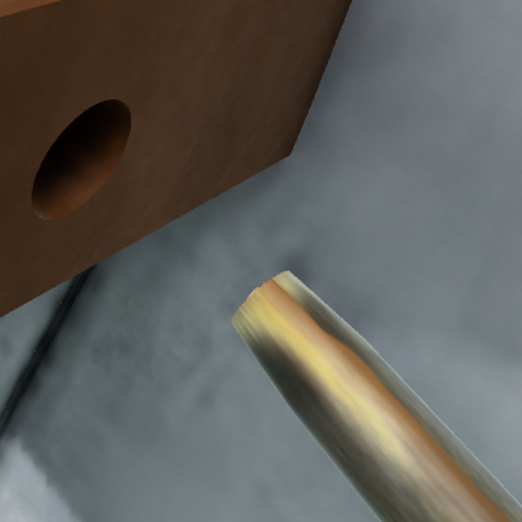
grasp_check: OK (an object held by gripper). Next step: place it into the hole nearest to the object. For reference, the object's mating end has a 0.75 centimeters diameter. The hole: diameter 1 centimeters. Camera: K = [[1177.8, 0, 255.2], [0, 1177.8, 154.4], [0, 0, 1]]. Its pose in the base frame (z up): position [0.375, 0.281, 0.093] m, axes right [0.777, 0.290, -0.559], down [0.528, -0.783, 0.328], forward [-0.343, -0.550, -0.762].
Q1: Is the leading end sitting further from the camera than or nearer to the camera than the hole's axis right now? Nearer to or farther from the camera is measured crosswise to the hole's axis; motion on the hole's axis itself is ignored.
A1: further

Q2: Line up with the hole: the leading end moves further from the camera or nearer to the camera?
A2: nearer

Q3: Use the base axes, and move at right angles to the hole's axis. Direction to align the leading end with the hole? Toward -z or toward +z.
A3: +z

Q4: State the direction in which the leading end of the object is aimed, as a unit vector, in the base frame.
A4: [-0.97, 0.20, -0.11]

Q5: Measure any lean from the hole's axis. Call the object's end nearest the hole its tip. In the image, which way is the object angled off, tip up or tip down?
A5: Tip up

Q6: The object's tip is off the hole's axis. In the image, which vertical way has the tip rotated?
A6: Up

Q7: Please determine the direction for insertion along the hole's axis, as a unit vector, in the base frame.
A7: [-1.00, 0.00, 0.00]

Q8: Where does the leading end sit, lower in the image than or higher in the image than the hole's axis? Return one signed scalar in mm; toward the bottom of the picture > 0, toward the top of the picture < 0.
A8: 0.2

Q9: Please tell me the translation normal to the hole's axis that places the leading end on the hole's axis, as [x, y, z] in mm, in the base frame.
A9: [0.0, 4.9, 5.2]
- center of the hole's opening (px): [83, 160]
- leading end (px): [254, 289]
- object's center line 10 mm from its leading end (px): [345, 395]
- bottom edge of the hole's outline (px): [40, 217]
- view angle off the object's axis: 77°
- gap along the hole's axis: 13.7 mm
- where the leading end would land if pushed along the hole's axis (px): [114, 187]
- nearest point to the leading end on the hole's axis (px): [232, 269]
